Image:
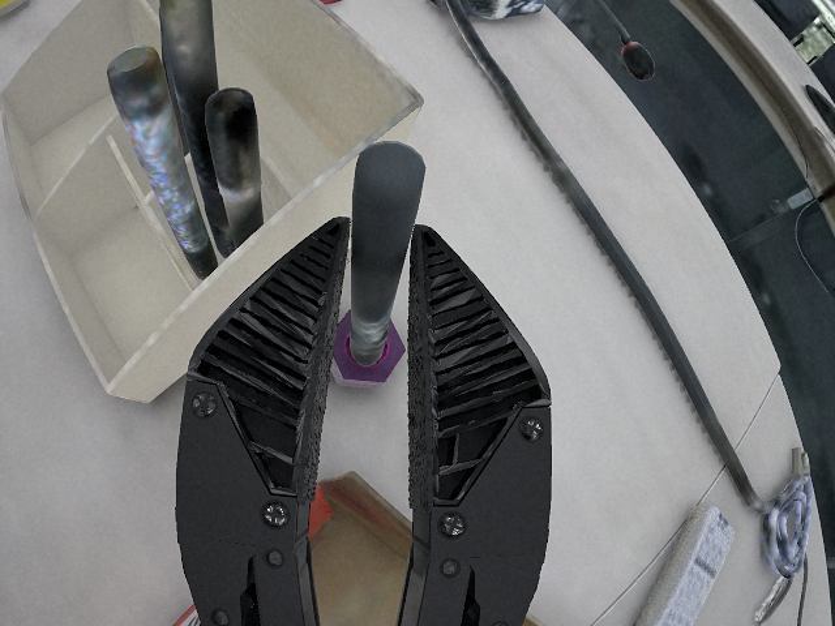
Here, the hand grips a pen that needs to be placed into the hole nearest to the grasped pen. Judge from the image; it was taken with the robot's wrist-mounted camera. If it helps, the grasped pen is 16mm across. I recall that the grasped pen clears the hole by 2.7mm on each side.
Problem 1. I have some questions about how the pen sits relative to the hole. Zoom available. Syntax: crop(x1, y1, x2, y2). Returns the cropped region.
crop(310, 310, 450, 450)
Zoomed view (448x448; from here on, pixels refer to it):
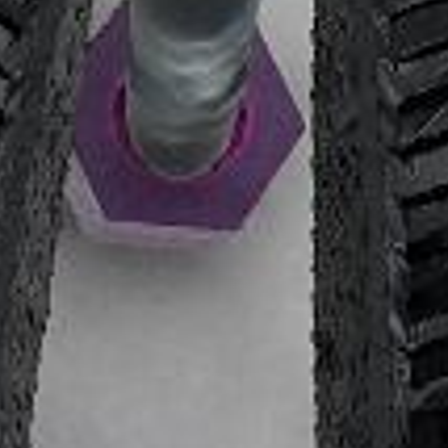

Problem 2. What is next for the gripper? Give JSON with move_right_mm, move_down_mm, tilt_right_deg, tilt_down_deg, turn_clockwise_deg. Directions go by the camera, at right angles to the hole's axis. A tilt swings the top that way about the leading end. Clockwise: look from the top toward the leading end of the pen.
{"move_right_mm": 0.3, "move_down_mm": -4.1, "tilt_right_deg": 8, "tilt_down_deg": 3, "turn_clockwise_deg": 0}
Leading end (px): (179, 136)
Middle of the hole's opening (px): (180, 112)
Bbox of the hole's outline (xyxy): [114, 47, 246, 179]
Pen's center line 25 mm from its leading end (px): (184, 90)
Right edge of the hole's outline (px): (247, 117)
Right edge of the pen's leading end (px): (225, 137)
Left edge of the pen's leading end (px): (132, 135)
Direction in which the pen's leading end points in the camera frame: [-0.14, 0.34, 0.93]
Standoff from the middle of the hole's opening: 1.2 mm
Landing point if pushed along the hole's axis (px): (177, 137)
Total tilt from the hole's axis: 8.5°
